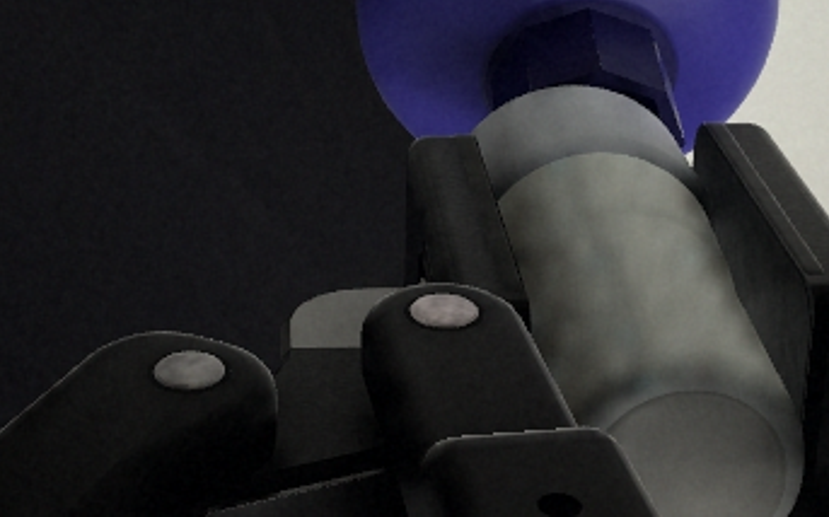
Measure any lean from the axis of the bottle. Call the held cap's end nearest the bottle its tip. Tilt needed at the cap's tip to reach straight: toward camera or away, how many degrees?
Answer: Toward, 18°

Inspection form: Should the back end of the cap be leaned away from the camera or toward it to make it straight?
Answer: The back end should be leaned 18° away from the camera.

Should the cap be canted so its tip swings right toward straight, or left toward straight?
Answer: Right

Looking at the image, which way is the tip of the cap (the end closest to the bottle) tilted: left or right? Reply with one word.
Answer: left

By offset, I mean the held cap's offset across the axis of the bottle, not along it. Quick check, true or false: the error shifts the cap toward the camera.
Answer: True

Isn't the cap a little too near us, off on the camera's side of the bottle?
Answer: Yes

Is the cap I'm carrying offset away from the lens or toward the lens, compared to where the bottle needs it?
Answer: It's offset toward the lens.

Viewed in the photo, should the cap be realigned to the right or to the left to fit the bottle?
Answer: Right
